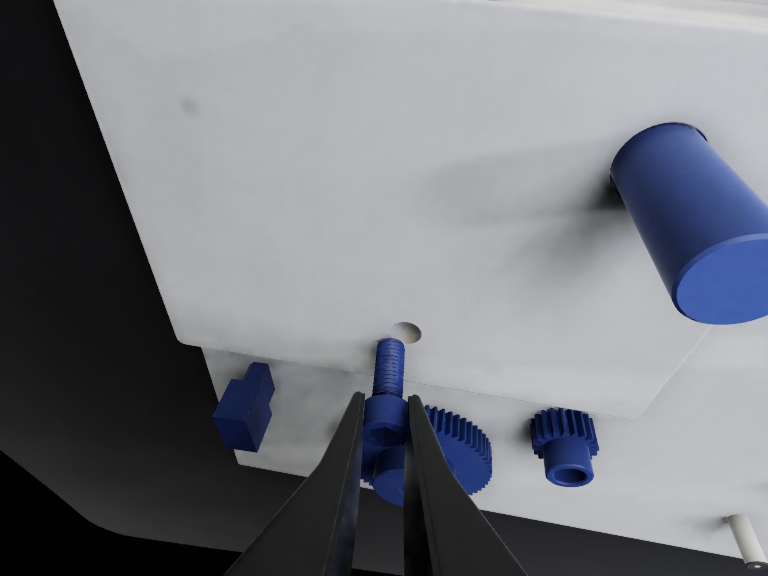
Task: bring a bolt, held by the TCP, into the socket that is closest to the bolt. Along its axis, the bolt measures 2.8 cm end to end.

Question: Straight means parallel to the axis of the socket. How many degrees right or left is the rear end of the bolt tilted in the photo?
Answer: 5° right.
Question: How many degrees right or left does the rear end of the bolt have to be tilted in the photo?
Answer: 5° left.
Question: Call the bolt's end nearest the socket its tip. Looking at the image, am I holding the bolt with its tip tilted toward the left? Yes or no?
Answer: Yes
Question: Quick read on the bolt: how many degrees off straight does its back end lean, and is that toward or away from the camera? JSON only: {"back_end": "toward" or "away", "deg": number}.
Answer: {"back_end": "away", "deg": 2}
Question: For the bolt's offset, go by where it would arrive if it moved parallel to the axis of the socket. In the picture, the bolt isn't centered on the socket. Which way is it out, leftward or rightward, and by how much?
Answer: Leftward, 3.5 mm
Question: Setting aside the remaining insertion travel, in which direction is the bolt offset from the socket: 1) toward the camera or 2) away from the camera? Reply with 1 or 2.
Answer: 2
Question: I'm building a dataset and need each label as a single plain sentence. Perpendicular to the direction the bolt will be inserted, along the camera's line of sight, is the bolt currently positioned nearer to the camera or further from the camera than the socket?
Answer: It is positioned further from the camera.
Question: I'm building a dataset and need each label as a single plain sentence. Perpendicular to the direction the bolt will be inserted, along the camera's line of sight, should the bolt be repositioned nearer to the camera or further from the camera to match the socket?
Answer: It should be repositioned nearer to the camera.
